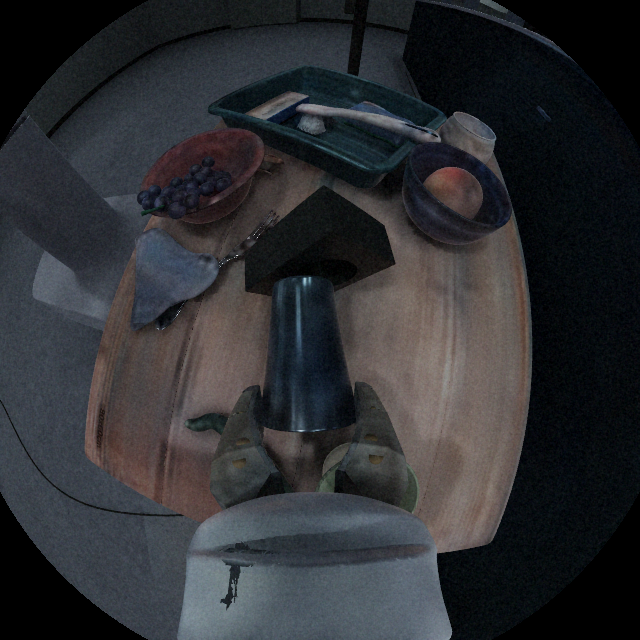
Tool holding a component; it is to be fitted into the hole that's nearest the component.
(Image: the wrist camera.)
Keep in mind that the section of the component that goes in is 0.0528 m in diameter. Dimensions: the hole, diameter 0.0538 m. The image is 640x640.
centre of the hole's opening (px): (325, 275)
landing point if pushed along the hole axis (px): (302, 277)
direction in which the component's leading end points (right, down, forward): [-0.04, -0.98, 0.18]
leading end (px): (303, 284)

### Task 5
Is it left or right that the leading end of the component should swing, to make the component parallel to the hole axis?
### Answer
left

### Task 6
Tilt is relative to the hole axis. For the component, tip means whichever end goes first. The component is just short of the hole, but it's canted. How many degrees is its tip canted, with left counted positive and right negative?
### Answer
-5°
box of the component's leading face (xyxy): [273, 274, 332, 293]
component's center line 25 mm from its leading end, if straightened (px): (306, 314)
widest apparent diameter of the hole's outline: 65 px
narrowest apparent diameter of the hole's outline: 27 px

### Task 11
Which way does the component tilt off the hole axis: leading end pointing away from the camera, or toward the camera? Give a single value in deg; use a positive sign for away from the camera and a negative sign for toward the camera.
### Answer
-4

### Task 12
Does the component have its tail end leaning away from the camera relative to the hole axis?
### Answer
yes
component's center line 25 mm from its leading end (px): (303, 315)
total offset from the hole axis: 19.2 mm
